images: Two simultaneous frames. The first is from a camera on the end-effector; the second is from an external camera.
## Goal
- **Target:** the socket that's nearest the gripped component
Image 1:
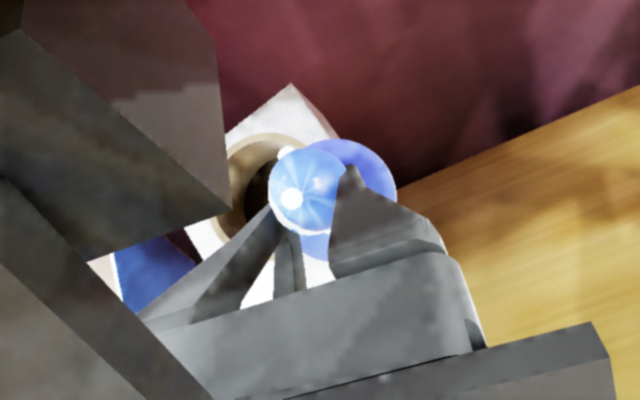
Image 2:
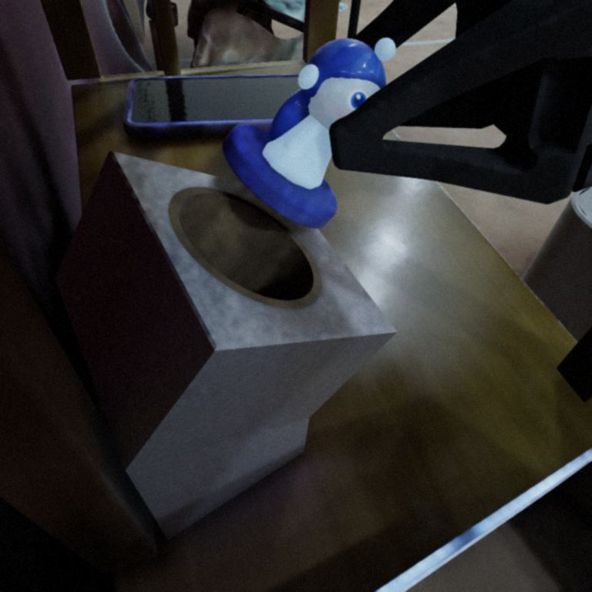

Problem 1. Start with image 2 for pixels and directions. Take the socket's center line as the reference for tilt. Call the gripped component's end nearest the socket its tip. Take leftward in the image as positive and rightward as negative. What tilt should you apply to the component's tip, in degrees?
-4.2°

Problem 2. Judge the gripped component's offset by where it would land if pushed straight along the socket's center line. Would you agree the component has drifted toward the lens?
No
